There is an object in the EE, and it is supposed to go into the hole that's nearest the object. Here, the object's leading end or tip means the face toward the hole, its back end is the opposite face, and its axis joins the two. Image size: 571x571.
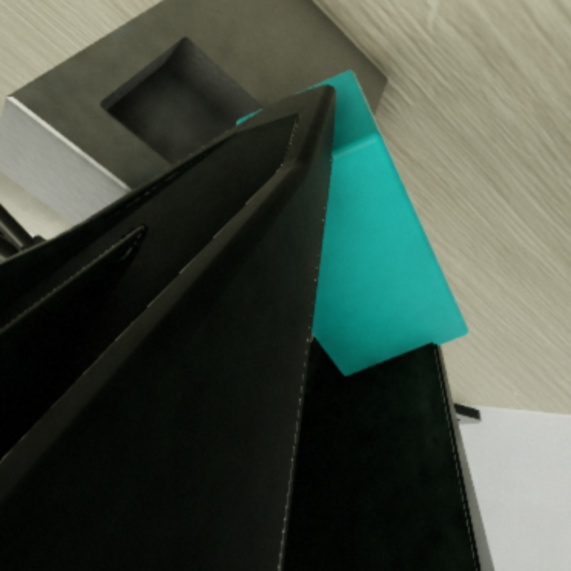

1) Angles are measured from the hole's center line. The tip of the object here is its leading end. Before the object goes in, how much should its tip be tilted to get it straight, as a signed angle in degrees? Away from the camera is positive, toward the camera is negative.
+35.2°
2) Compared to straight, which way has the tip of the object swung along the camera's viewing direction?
Toward the camera
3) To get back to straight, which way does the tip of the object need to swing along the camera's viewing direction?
Away from the camera
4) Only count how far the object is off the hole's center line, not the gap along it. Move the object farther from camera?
Yes
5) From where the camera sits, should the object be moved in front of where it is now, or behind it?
behind
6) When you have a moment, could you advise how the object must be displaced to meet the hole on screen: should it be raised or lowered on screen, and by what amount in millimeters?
Raised, 27.5 mm
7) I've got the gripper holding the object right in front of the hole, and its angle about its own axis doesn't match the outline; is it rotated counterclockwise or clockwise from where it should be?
It's rotated 3.4° counterclockwise from where it should be.
